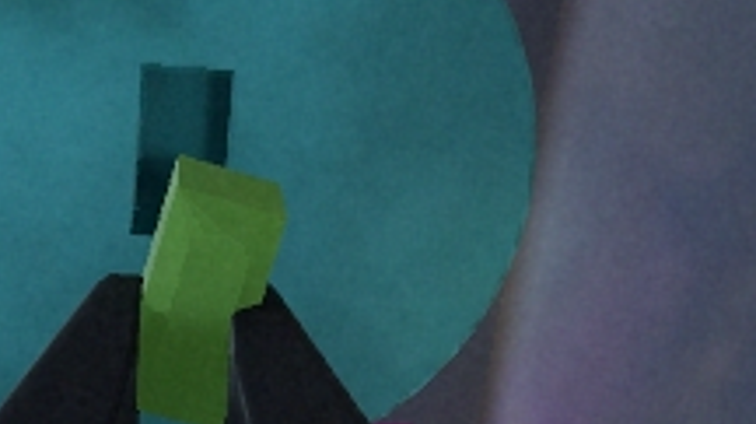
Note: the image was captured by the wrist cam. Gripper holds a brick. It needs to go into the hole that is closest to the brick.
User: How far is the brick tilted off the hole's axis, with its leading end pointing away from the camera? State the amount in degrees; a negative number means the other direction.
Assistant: +6
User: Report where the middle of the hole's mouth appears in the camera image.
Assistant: (181, 153)
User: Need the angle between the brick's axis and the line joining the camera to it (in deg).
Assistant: 17
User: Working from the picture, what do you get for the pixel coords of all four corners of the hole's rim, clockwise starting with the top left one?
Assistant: (141, 63), (234, 70), (220, 241), (130, 234)
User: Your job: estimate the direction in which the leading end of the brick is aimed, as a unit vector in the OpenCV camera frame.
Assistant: [-0.01, -0.10, 0.99]
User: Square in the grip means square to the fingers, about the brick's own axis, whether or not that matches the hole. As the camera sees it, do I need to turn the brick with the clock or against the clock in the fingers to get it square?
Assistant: against
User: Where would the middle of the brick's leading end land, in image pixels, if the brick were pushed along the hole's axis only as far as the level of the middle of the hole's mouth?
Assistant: (205, 153)
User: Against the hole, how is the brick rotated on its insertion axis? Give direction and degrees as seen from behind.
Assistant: Clockwise 12°
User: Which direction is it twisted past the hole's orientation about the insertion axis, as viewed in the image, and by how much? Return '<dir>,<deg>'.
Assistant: clockwise,12
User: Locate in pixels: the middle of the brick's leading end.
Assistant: (199, 269)
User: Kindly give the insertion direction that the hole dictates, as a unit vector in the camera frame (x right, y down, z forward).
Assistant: [0.01, -0.20, 0.98]
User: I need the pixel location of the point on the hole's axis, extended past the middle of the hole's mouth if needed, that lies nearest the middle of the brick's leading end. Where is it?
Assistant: (169, 269)
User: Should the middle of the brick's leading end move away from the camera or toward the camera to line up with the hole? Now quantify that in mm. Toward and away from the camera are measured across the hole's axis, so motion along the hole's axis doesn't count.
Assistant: 0 mm
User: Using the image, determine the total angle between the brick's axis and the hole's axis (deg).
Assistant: 6
